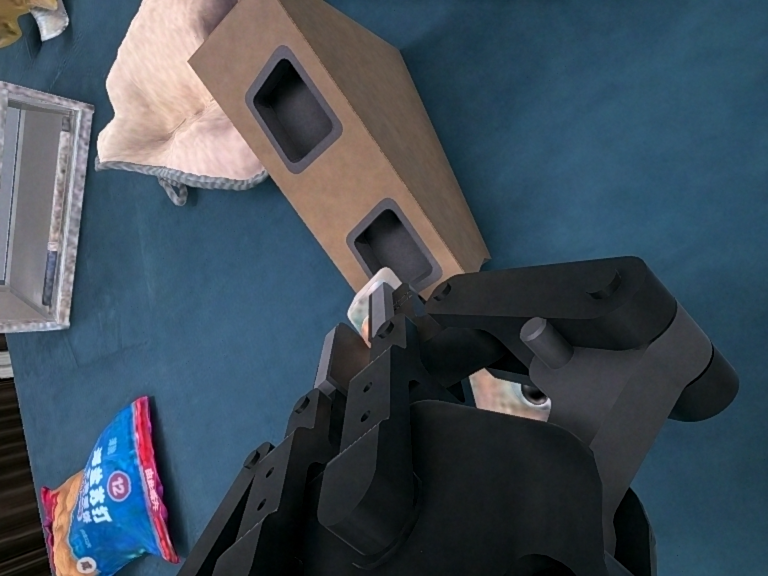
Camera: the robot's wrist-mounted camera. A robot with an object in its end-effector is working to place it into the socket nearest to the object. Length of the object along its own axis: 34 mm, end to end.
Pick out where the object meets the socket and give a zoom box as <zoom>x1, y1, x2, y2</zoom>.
<zoom>270, 180, 510, 420</zoom>
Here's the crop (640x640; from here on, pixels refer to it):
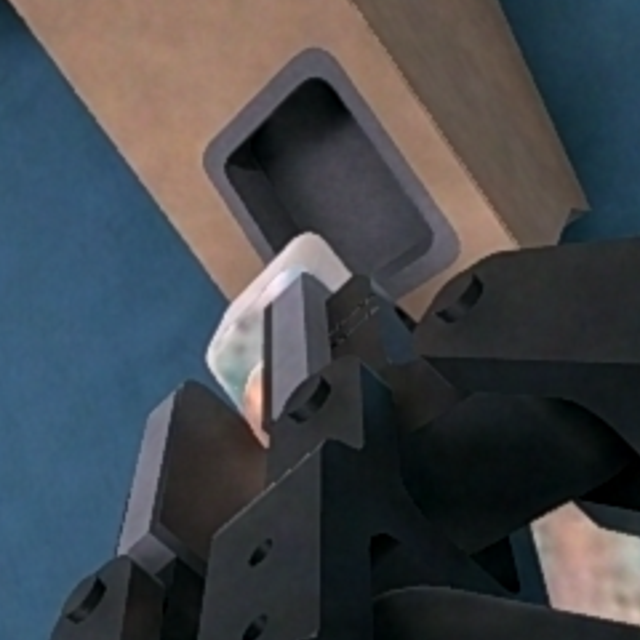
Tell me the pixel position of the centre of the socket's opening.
(320, 200)
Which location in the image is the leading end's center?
(316, 339)
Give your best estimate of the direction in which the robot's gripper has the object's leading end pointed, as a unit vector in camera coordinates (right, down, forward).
[0.09, -0.28, 0.95]
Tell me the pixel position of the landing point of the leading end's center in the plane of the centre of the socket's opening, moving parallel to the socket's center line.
(335, 314)
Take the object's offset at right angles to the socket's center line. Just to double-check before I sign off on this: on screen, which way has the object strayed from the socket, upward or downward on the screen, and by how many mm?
Downward, 18.4 mm
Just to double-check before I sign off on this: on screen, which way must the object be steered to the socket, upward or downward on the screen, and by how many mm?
Upward, 18.4 mm
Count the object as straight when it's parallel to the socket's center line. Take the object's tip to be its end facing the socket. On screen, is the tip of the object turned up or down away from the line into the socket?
down
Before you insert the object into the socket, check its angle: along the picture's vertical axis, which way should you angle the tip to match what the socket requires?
Up
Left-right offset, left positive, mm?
-2.5 mm
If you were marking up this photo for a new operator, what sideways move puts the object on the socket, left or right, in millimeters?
Left, 2.5 mm
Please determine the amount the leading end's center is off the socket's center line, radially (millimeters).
18.6 mm
